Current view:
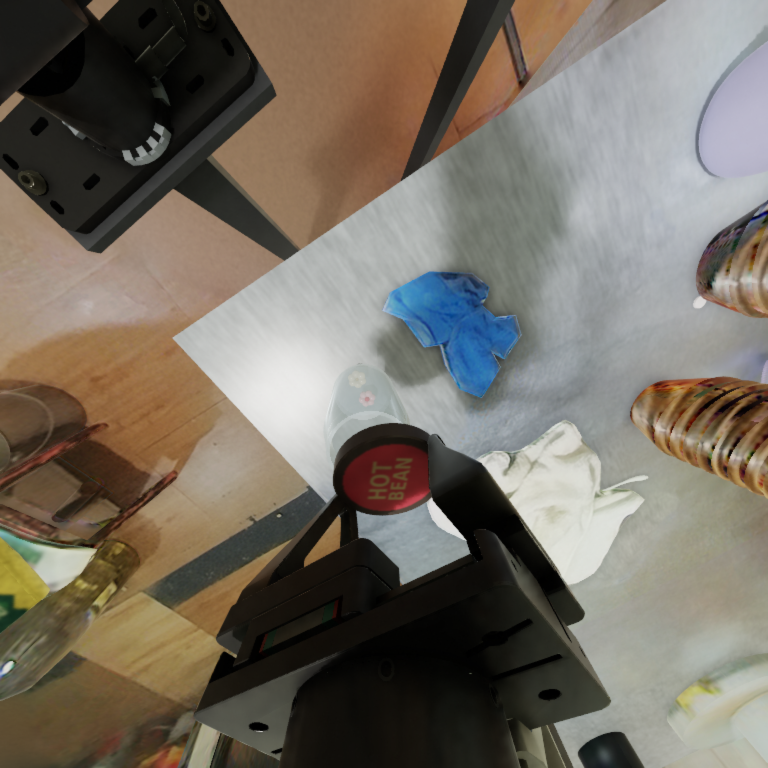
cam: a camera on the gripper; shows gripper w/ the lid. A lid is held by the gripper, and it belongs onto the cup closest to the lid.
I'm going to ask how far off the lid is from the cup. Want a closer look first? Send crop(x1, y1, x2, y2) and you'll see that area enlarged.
crop(260, 340, 480, 560)
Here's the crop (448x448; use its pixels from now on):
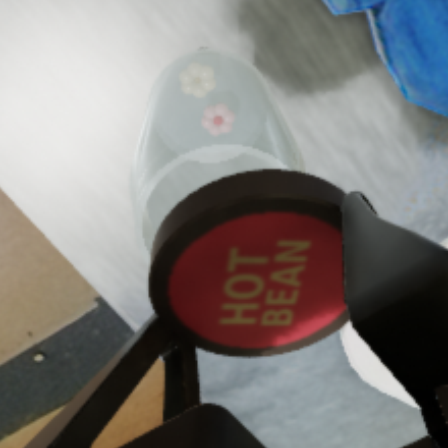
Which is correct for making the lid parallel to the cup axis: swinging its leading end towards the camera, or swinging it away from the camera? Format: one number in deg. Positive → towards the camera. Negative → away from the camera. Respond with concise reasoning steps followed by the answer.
If it were straight, the lid would be seen about 37° from end-on
It's seen about 47° from end-on
Its back end leans 47 - 37 = 10° away from the camera, so its leading end points towards the camera
So: -10
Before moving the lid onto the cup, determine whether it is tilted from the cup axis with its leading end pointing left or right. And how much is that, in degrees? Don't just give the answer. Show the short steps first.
Leading end at (261, 256)
10 mm back along its center line: (265, 281)
If it were straight, that would be at (265, 277)
The difference has a component of 1.1 px left
At about 3.23 px/mm, that's 1.1 / 3.23 = 0.3 mm
Its back end leans asin(0.3 / 10) = 2° that way, so its leading end points right
So: Right, 2 degrees
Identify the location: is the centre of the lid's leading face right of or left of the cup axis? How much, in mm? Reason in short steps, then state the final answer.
Leading end at (261, 256), cup at (223, 224)
Gap along the axis ≈ 11.3 mm
Pushed straight on, it lands at (257, 236)
Its miss has a component of 31.2 px right
Scale that way ≈ 2.9 px/mm
Offset = 31.2 / 2.9 = 10.8 mm
So: Right, 10.8 mm
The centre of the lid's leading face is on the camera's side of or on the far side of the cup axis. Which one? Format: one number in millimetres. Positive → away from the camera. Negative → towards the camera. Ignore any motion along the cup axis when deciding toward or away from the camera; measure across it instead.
7.2
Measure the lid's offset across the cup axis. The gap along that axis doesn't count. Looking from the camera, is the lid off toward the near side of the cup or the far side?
Far side
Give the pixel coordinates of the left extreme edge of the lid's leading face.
(152, 274)
